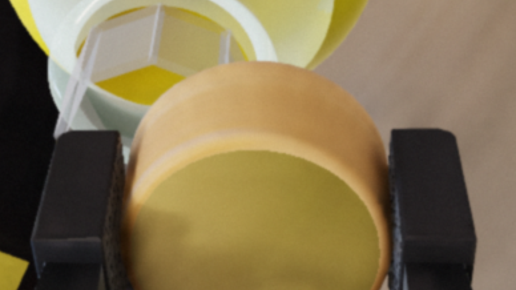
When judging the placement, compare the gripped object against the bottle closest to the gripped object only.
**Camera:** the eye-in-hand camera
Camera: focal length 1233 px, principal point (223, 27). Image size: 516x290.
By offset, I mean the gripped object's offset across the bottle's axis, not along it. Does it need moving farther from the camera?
Yes.

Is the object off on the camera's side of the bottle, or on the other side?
the camera's side

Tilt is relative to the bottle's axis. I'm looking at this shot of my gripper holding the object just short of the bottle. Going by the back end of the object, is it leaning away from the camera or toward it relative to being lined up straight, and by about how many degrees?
Toward the camera, 5°

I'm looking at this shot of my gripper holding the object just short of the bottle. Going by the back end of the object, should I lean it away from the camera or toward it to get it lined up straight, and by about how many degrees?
Away from the camera, 5°

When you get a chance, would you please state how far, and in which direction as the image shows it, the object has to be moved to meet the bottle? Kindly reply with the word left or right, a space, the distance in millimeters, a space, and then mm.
left 13 mm

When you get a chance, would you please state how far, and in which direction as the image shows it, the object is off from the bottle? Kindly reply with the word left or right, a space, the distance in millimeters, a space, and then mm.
right 13 mm
